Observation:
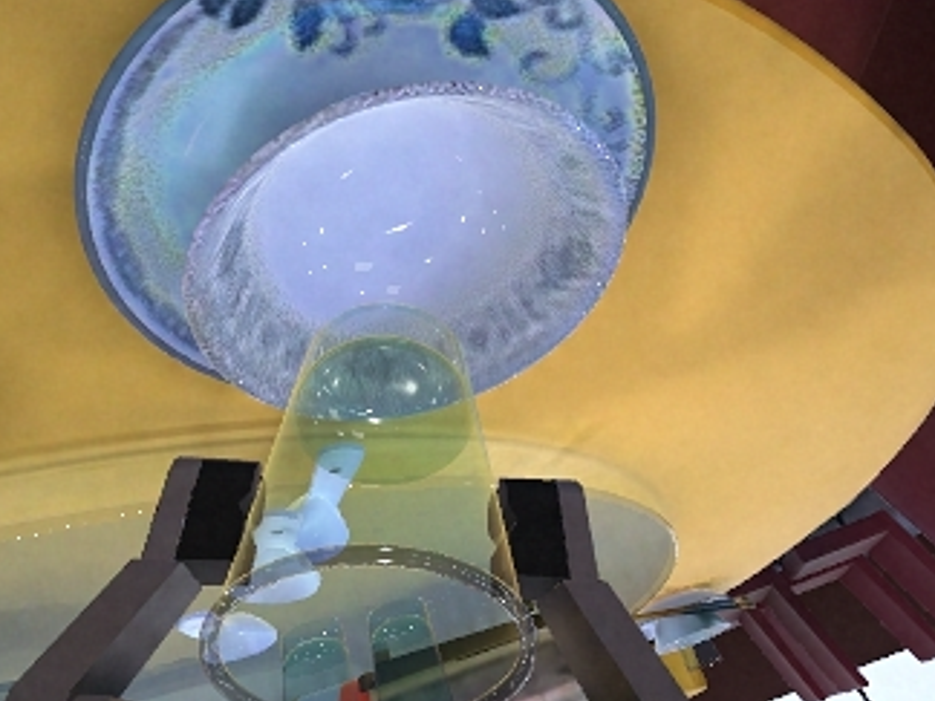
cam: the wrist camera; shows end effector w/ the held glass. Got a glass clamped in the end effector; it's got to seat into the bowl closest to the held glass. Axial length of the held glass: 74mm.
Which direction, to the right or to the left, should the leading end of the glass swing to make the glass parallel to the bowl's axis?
Left
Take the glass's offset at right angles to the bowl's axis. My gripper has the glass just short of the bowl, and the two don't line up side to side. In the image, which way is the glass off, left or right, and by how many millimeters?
Left, 15 mm
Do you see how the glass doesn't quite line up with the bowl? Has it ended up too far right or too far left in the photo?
It's ended up too far left.
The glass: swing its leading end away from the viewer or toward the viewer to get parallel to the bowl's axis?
Toward
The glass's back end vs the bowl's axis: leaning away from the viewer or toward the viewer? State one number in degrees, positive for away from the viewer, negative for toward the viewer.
-18
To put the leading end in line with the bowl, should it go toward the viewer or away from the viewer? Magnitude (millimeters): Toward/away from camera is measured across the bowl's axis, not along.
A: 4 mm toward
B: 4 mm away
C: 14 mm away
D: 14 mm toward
D
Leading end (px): (386,363)
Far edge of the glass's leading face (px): (401,419)
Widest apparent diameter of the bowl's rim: 437 px
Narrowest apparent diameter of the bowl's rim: 302 px
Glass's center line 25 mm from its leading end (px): (382,432)
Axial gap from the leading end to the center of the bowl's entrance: 7 mm
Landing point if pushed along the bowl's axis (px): (380,342)
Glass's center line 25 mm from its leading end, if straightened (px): (409,447)
